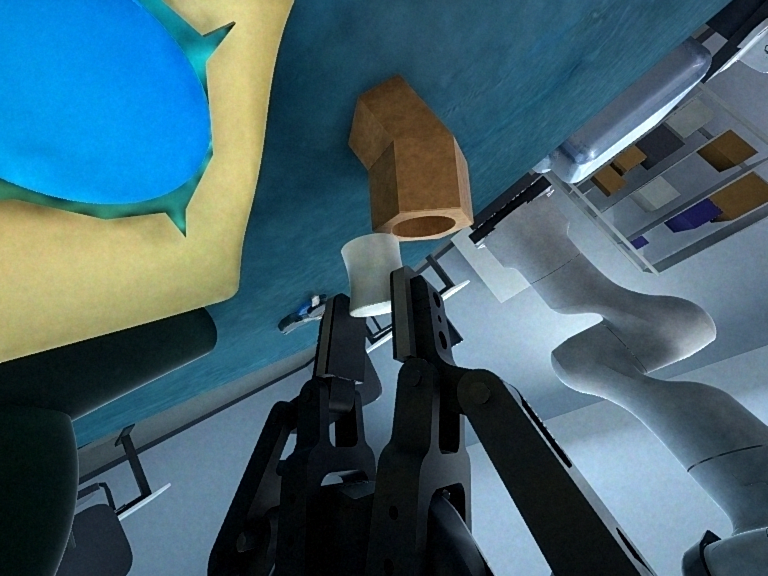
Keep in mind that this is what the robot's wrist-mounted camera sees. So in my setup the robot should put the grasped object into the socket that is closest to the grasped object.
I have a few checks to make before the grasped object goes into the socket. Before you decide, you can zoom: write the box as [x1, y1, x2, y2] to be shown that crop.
[240, 100, 520, 380]
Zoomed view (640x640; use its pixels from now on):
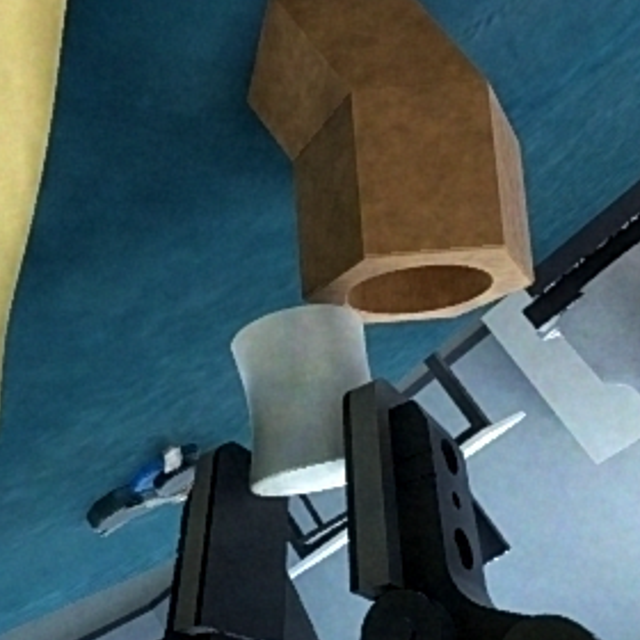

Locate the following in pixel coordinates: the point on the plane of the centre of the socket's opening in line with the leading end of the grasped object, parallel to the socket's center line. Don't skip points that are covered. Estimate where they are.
(295, 297)

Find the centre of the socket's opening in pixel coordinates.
(418, 292)

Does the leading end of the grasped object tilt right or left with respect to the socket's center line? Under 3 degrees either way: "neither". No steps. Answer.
left

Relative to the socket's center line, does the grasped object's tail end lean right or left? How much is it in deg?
9 degrees right

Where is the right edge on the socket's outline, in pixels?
(491, 285)

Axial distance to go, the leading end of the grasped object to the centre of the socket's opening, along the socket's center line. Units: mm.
8.8 mm

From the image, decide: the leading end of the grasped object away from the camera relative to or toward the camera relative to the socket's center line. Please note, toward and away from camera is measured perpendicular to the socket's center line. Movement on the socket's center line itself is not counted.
toward

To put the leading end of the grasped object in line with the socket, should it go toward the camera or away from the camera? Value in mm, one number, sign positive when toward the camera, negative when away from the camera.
-4.2

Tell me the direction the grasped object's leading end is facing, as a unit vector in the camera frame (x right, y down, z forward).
[-0.21, -0.95, 0.25]

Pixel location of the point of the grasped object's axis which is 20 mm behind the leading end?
(317, 426)

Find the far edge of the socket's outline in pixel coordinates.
(412, 313)

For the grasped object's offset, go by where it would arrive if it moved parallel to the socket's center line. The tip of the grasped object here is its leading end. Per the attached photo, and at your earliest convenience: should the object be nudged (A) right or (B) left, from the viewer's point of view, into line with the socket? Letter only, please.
A

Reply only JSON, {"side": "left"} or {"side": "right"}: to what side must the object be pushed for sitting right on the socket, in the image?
{"side": "right"}

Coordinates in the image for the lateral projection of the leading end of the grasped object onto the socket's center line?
(421, 331)

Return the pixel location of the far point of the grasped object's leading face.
(307, 360)

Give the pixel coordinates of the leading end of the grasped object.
(297, 337)

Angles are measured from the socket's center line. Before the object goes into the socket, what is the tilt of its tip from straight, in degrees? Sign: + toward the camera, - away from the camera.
-9°

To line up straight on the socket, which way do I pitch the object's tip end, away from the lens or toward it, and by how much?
Toward the lens, 9°

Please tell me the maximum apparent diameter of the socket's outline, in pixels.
149

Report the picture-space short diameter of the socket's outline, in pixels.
46

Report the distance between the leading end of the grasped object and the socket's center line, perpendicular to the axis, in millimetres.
26.9
